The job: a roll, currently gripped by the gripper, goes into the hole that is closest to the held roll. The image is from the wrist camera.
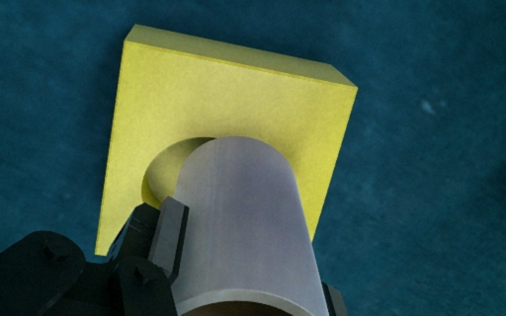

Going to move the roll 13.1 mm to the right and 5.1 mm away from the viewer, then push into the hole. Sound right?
No. That move goes the wrong way. Tilt the roll's back end 5° to the right, pivoting on its leading end. Move the roll 13.1 mm to the left and 5.1 mm away from the viewer. Then push it straight in.
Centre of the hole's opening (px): [205, 193]
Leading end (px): [237, 189]
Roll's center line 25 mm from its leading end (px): [237, 220]
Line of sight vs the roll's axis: 26°
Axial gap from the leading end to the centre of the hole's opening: 11.1 mm
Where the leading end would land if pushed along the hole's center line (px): [234, 178]
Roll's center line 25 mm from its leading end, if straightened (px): [243, 219]
